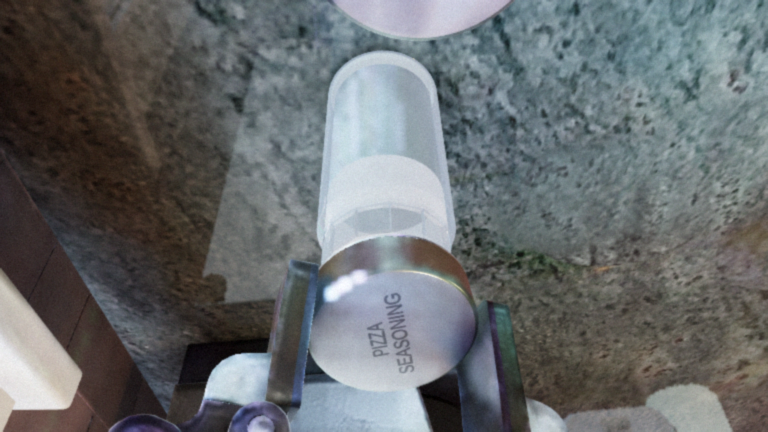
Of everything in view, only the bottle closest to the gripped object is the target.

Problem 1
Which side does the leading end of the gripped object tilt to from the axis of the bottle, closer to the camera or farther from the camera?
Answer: farther
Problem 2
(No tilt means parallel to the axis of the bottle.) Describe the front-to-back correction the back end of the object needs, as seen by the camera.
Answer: Leaning away from the camera
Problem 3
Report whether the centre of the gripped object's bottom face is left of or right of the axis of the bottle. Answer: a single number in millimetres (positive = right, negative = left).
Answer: 0.0
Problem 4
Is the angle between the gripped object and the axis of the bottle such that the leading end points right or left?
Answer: left
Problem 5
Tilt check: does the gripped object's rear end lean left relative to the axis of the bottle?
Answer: no
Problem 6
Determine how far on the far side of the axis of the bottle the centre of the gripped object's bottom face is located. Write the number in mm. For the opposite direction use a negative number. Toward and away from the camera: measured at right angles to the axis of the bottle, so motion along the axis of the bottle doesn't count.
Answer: -2.2
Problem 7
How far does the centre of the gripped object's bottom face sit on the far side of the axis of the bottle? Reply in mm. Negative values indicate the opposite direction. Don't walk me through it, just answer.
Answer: -2.2
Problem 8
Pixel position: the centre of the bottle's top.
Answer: [387, 272]
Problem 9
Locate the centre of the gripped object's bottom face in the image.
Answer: [388, 299]
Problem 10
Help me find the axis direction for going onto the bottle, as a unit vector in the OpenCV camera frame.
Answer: [-0.02, -0.73, 0.68]
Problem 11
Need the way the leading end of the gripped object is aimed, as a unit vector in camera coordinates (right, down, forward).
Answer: [-0.09, -0.55, 0.83]
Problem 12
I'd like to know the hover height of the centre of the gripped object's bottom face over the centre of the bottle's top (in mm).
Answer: 10.9
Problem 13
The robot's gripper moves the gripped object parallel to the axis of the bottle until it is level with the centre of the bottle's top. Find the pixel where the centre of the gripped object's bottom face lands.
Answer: [387, 268]
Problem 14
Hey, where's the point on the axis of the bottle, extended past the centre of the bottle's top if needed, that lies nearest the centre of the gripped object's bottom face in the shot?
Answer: [388, 303]
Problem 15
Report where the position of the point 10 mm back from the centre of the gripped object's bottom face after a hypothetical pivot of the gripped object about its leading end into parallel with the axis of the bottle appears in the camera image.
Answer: [389, 331]
